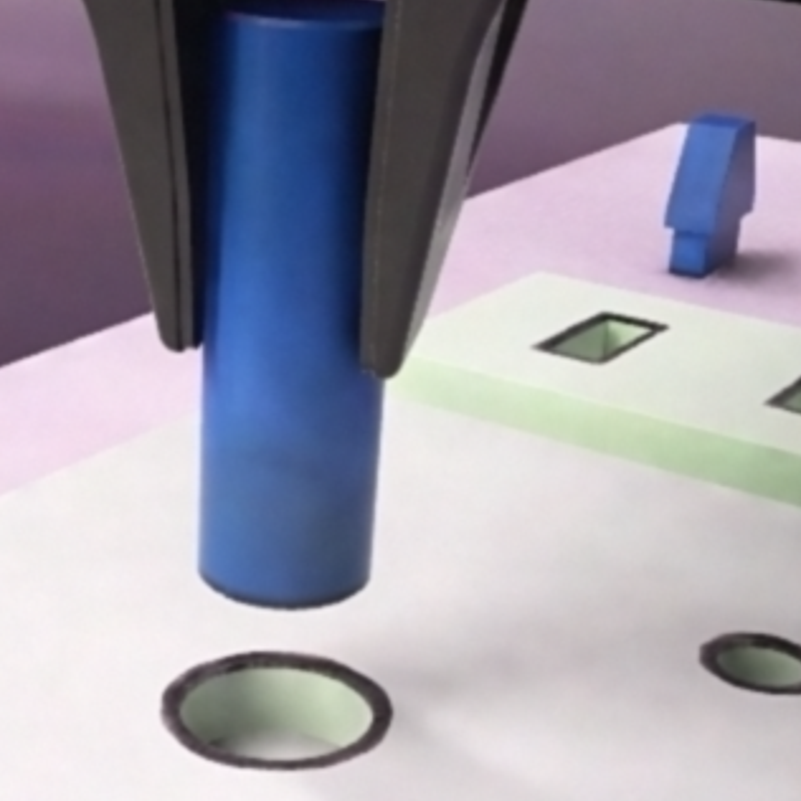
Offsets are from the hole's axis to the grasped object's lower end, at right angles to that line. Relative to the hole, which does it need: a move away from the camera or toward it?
toward

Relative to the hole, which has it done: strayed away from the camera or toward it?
away

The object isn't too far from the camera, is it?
Yes, it is.
